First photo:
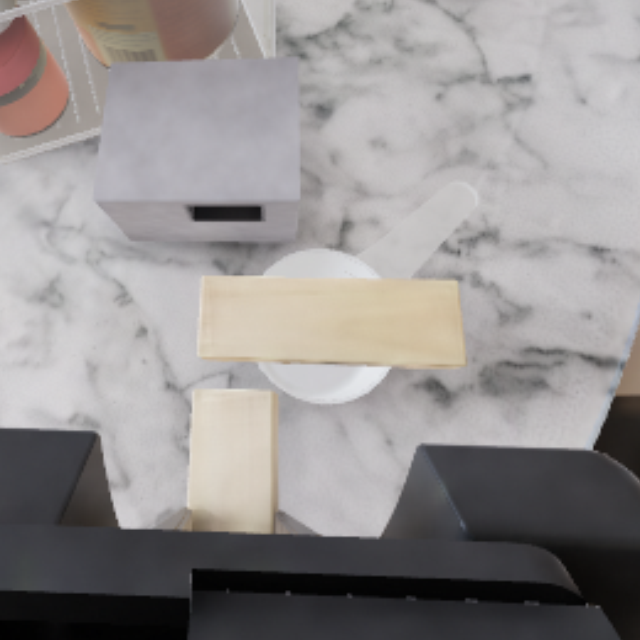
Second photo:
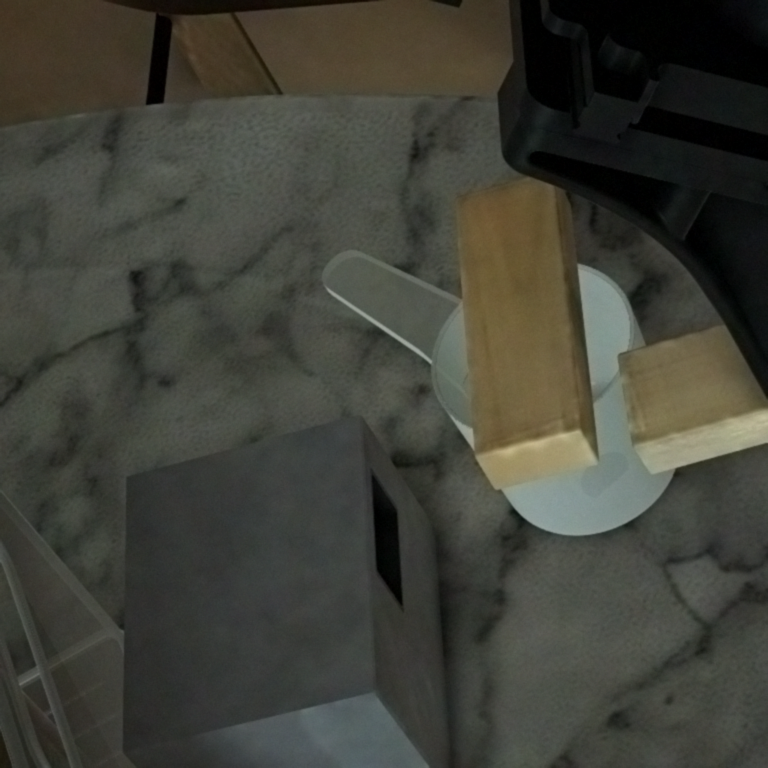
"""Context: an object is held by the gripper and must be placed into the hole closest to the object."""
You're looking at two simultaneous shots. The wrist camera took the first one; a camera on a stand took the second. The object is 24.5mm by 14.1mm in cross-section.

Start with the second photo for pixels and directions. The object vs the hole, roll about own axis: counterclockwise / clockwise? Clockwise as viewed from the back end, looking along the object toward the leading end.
Counterclockwise
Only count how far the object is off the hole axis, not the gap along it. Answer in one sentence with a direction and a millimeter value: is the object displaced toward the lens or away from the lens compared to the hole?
It is displaced 6.4 mm toward the lens.
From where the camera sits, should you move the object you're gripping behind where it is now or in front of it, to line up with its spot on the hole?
Behind
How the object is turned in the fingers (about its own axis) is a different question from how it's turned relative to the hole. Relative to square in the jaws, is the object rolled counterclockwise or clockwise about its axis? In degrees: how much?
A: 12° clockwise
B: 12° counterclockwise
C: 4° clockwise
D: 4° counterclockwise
B
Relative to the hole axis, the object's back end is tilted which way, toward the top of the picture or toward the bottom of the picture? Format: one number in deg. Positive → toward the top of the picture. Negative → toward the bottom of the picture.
1
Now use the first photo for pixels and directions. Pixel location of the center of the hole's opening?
(225, 213)
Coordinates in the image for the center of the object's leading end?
(236, 390)
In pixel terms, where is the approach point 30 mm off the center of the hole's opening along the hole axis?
(222, 292)
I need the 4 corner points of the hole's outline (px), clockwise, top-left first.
(186, 205), (260, 205), (262, 220), (193, 220)
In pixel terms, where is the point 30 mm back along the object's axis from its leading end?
(234, 500)
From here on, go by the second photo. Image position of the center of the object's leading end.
(633, 414)
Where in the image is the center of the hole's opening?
(387, 539)
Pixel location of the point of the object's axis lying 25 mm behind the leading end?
(742, 383)
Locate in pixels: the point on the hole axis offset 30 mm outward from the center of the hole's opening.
(511, 508)
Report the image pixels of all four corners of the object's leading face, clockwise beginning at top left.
(615, 352), (634, 382), (650, 476), (631, 447)
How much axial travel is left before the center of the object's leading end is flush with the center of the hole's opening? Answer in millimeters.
63.2 mm
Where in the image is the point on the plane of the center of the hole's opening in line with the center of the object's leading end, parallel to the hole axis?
(365, 484)
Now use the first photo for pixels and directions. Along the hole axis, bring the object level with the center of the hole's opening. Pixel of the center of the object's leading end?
(241, 200)
